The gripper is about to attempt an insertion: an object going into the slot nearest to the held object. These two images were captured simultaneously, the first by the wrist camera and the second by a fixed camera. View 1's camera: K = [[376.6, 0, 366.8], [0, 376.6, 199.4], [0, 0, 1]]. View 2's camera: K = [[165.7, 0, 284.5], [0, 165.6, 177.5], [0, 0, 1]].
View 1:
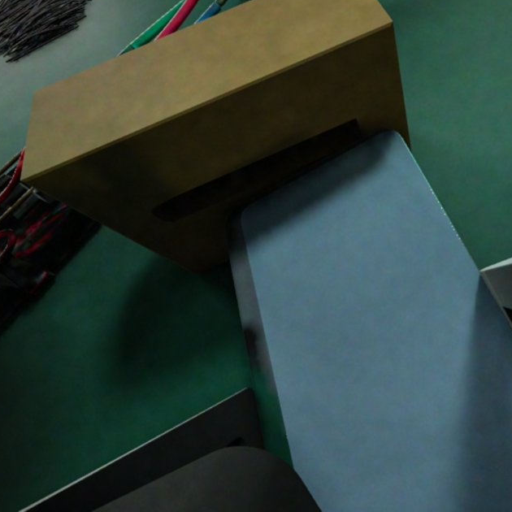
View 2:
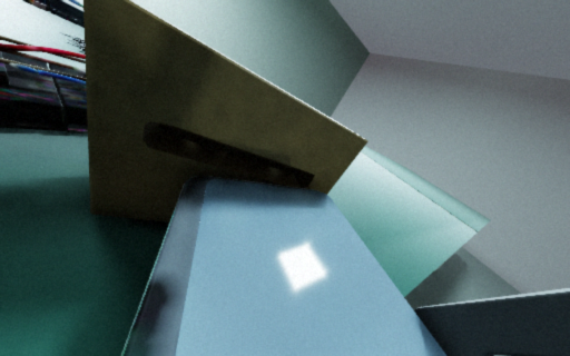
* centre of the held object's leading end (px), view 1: [307, 172]
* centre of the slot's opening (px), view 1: [259, 172]
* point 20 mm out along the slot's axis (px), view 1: [272, 215]
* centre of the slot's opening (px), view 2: [246, 163]
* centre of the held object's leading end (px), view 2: [265, 187]
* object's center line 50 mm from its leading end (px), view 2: [291, 280]
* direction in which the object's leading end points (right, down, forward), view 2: [-0.26, -0.56, 0.79]
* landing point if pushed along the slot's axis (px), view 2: [265, 186]
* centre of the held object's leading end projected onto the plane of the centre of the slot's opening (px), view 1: [306, 171]
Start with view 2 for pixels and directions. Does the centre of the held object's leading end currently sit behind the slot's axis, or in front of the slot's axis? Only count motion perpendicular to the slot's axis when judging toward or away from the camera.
behind
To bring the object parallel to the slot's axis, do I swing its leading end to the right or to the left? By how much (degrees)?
0 deg
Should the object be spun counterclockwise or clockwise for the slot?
Clockwise
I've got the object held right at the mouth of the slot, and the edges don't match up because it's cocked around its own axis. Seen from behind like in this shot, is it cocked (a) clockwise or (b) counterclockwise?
b
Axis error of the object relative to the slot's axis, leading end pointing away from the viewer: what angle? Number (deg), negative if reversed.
1
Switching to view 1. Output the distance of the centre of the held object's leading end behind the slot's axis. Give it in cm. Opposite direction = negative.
0.8
